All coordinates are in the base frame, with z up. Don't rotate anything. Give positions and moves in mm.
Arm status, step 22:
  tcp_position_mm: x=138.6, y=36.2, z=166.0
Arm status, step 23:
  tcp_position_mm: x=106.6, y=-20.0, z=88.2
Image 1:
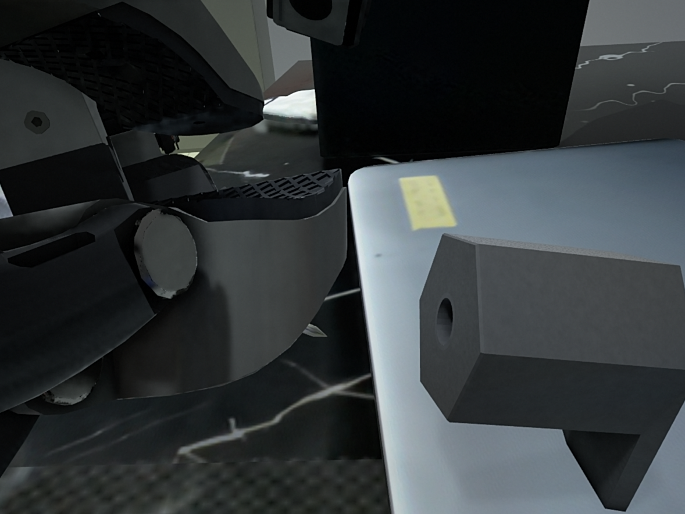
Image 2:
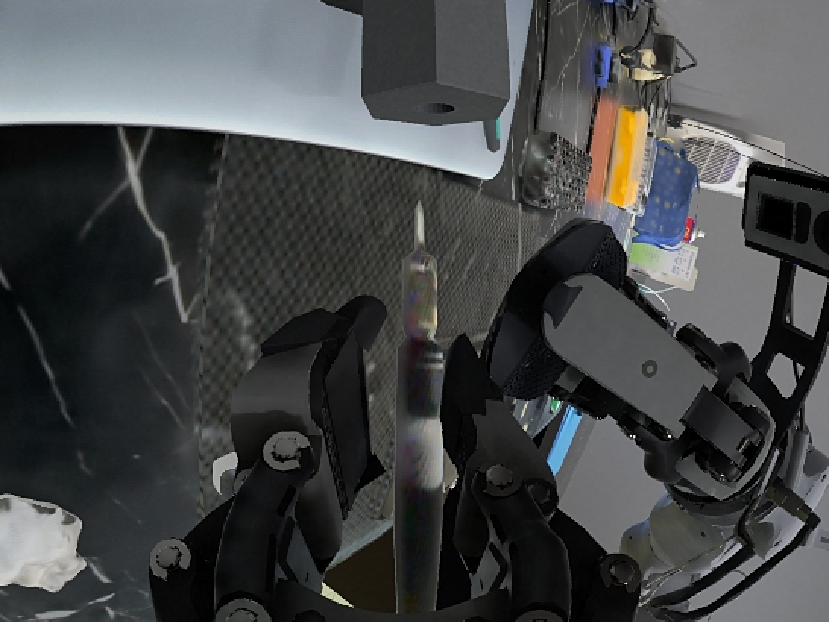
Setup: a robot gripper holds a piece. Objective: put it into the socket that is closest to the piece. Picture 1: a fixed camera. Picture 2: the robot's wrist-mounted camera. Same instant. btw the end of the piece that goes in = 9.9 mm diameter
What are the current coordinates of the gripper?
x=106.6, y=-20.0, z=88.2
